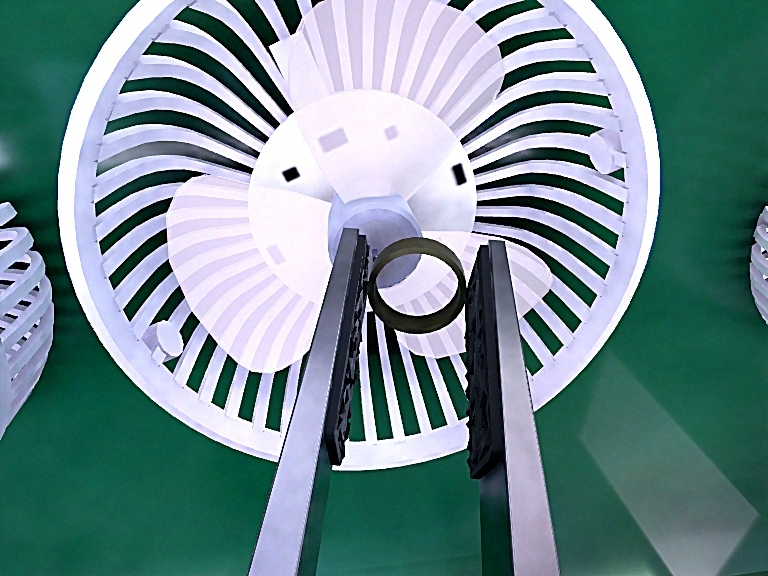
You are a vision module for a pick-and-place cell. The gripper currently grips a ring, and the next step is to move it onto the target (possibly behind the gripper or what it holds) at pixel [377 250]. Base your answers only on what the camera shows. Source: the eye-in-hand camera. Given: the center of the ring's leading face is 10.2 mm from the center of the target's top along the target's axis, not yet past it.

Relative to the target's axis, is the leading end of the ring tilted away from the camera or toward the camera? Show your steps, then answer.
Leading end at [416, 281]
10 mm back along its center line: [416, 297]
If it were straight, that would be at [423, 297]
The difference has a component of 2.0 px toward the camera
At about 2.99 px/mm, that's 2.0 / 2.99 = 0.7 mm
Its tail end leans asin(0.7 / 10) = 4° that way, so its leading end points away from the camera
So: away
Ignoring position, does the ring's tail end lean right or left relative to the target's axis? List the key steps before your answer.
Leading end at [416, 281]
10 mm back along its center line: [416, 297]
If it were straight, that would be at [423, 297]
The difference has a component of 6.6 px left
At about 3.56 px/mm, that's 6.6 / 3.56 = 1.9 mm
Its tail end leans asin(1.9 / 10) = 11° that way, so its leading end points right
So: left
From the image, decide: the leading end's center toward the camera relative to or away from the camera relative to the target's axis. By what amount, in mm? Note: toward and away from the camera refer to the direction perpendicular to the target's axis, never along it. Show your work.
Leading end at [416, 281], target at [377, 250]
Gap along the axis ≈ 10.2 mm
Pushed straight on, it lands at [410, 266]
Its miss has a component of 25.6 px away from the camera
Scale that way ≈ 2.82 px/mm
Offset = 25.6 / 2.82 = 9.1 mm
So: away, 9.1 mm
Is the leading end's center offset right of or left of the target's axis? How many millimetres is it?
right, 8.7 mm
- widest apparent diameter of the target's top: 93 px
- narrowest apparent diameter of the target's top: 84 px
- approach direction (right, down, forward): [-0.12, -0.48, 0.87]
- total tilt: 11°
